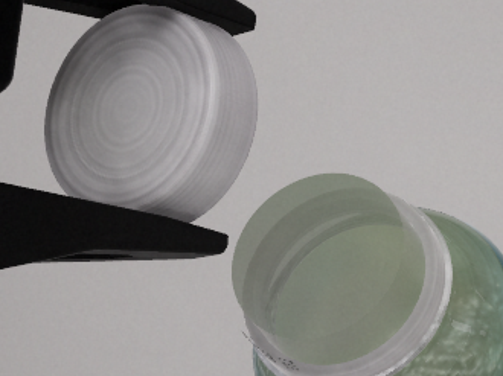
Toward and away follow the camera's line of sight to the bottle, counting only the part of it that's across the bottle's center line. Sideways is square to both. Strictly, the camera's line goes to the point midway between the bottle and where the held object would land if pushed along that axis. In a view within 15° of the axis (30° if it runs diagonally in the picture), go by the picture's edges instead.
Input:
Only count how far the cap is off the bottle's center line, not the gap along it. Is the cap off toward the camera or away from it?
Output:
away

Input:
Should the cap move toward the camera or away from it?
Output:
toward

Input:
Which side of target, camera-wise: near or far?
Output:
Far.

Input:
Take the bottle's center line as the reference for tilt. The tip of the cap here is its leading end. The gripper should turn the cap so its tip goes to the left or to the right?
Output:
So the tip goes to the left.

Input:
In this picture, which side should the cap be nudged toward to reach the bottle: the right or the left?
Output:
It should be nudged toward the right.

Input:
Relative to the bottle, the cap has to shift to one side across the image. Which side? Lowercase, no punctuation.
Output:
right
